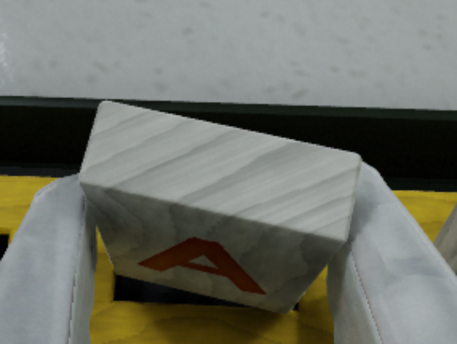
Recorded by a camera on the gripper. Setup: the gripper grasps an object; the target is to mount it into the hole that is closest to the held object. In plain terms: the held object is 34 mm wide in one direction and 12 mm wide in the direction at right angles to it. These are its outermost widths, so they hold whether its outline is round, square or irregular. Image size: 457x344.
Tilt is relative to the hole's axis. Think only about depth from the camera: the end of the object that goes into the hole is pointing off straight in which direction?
Away from the camera
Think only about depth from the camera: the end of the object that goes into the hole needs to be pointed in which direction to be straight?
Toward the camera
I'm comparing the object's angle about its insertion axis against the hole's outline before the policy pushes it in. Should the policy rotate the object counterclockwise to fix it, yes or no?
Yes.
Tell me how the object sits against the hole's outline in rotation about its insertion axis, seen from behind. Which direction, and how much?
Clockwise, 10.5 degrees
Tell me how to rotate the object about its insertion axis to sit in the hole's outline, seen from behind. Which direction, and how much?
Counterclockwise, 10.5 degrees
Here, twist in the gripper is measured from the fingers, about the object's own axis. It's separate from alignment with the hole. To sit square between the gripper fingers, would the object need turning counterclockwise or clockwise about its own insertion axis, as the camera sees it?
Counterclockwise
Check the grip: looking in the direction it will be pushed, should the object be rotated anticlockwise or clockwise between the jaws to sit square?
It should be rotated anticlockwise between the jaws.
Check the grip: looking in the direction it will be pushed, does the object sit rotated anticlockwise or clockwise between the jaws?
It sits rotated clockwise between the jaws.
